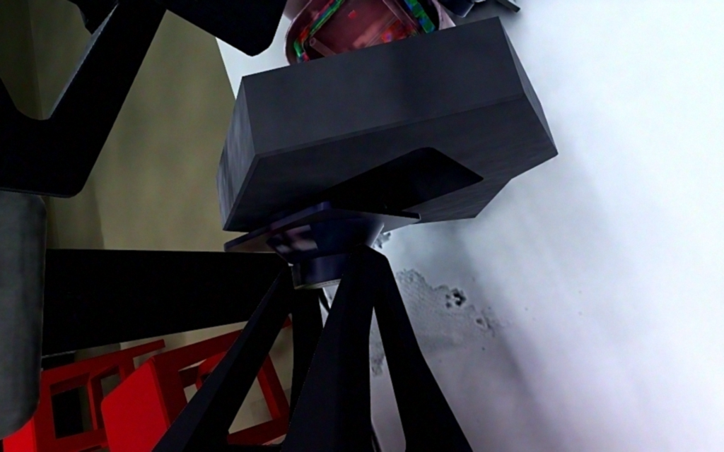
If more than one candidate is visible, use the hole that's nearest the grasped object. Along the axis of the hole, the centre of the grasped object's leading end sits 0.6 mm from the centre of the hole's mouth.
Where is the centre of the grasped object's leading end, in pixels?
[322, 216]

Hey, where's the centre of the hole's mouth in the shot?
[389, 194]

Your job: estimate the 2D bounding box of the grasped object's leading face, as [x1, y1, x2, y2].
[257, 195, 385, 232]

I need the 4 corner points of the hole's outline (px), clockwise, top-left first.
[278, 210], [427, 144], [486, 179], [367, 222]

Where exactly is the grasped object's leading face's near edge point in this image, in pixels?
[312, 199]

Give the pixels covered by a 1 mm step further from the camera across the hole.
0.8

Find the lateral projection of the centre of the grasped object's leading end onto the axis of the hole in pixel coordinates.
[389, 195]

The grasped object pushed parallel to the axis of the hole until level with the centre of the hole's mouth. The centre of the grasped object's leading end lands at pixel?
[322, 215]

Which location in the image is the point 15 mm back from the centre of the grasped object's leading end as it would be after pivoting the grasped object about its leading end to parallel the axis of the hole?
[330, 256]

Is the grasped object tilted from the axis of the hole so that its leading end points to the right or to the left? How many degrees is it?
2° right

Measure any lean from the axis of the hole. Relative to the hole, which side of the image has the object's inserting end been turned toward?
Right

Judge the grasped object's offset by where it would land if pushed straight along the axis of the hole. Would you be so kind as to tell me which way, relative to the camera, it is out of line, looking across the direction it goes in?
Away from the camera

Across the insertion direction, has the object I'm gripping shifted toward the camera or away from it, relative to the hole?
It has shifted away from the camera.

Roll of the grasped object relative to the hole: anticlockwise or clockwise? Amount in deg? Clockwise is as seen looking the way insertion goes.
5° anticlockwise

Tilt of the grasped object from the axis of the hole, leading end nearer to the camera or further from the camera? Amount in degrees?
1° nearer

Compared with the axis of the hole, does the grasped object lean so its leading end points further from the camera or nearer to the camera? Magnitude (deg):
1° nearer
